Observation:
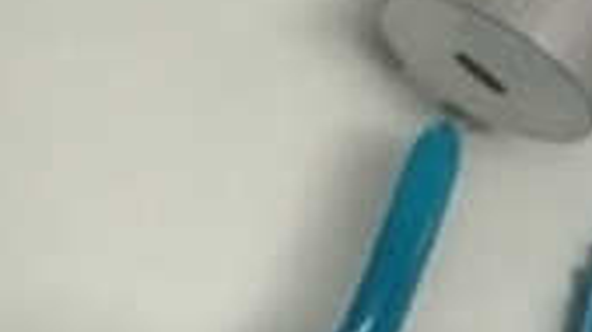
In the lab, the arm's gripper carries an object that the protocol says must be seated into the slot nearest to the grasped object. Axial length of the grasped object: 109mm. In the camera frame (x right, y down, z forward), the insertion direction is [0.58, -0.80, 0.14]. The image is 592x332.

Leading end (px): [447, 124]
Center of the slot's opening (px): [480, 73]
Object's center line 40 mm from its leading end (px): [383, 295]
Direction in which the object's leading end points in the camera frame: [0.38, -0.91, 0.18]
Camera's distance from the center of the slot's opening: 18.6 cm
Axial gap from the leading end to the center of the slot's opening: 12 mm
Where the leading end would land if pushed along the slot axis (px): [478, 80]
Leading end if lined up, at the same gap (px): [449, 118]
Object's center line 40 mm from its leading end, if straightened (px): [344, 274]
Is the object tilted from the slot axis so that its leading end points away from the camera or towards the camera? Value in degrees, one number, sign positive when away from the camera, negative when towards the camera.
0
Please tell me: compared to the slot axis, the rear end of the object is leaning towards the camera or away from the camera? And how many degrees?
0°
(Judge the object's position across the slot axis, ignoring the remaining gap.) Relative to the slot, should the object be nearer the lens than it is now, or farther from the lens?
Nearer
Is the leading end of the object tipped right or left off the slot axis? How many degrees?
Left, 13°
